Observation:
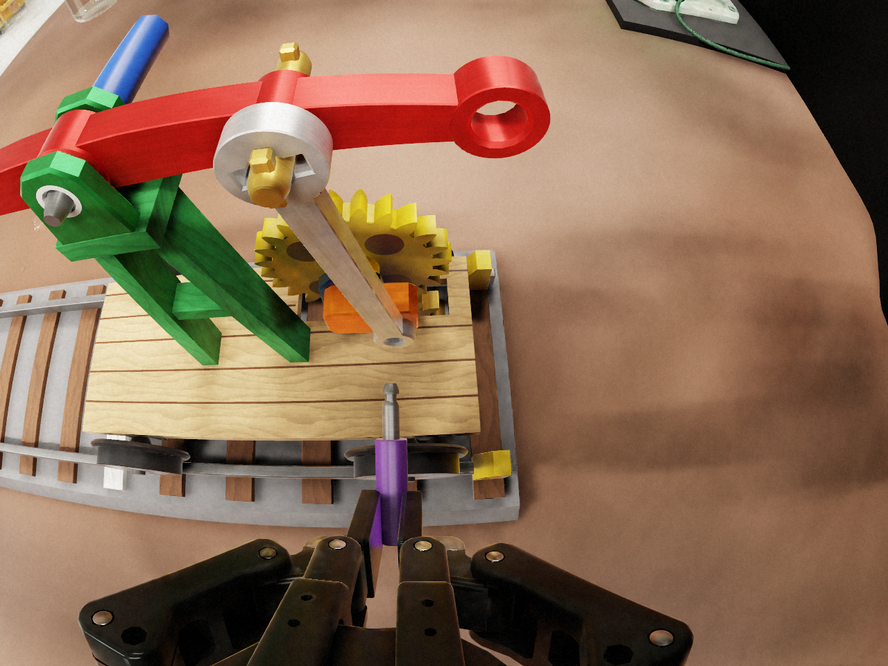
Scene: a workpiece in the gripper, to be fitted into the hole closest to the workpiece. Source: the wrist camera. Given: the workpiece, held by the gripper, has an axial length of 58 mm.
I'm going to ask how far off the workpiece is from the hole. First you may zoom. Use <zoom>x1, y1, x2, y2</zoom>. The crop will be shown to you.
<zoom>310, 290, 510, 490</zoom>
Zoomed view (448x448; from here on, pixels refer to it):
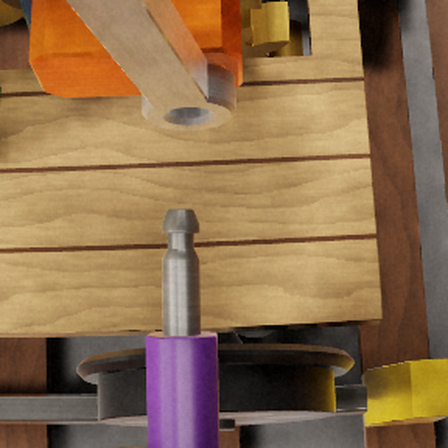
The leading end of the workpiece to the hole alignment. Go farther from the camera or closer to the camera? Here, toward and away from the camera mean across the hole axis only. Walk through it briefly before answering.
Leading end at (180, 209), hole at (189, 116)
Gap along the axis ≈ 14.2 mm
Pushed straight in, it lands at (178, 123)
Its miss has a component of 7.3 px farther from the camera
Scale that way ≈ 2.06 px/mm
Offset = 7.3 / 2.06 = 3.5 mm
Answer: closer
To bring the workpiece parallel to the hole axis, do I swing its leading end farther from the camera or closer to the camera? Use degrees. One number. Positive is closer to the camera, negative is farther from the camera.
-13
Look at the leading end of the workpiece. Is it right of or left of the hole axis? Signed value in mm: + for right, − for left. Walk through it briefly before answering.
Leading end at (180, 209), hole at (189, 116)
Gap along the axis ≈ 14.2 mm
Pushed straight in, it lands at (178, 123)
Its miss has a component of 10.4 px left
Scale that way ≈ 6.25 px/mm
Offset = 10.4 / 6.25 = 1.7 mm
Answer: -1.7
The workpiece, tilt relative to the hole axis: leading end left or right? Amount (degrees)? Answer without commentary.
1 degree right
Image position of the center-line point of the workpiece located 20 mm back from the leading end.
(181, 336)
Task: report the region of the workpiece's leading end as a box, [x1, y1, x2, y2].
[163, 208, 197, 209]
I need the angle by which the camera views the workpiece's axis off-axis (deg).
89
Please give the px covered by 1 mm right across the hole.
6.3
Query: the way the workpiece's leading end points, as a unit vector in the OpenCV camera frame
[-0.01, -0.99, 0.13]
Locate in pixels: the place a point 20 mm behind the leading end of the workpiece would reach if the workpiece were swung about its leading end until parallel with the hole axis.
(184, 335)
